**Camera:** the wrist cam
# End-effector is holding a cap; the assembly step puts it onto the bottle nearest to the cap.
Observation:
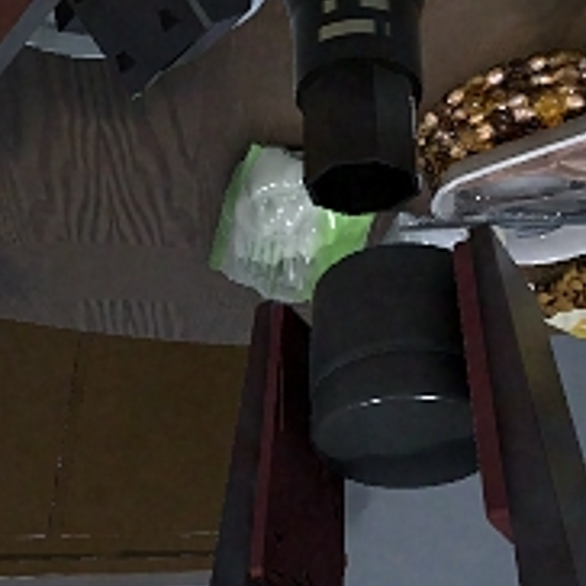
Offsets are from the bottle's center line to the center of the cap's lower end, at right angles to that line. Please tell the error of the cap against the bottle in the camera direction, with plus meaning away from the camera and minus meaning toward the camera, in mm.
-14.7 mm
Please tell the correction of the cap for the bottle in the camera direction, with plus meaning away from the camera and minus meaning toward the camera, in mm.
+14.7 mm
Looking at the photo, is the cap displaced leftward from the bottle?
No
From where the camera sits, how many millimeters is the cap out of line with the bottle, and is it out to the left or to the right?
6.2 mm, to the right
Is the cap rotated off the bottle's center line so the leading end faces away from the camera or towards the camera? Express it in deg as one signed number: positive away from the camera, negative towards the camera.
15
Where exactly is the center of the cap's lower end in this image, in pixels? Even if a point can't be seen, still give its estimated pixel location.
(401, 299)
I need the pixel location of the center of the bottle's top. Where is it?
(363, 188)
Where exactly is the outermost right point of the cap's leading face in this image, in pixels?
(490, 295)
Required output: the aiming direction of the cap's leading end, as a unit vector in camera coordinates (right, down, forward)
[-0.02, -0.67, 0.74]
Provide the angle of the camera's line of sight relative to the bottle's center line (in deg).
61
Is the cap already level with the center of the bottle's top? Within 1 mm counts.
no
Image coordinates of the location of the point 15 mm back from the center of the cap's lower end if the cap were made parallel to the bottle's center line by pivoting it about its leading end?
(407, 386)
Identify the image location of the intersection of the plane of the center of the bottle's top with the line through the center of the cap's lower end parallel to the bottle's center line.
(391, 151)
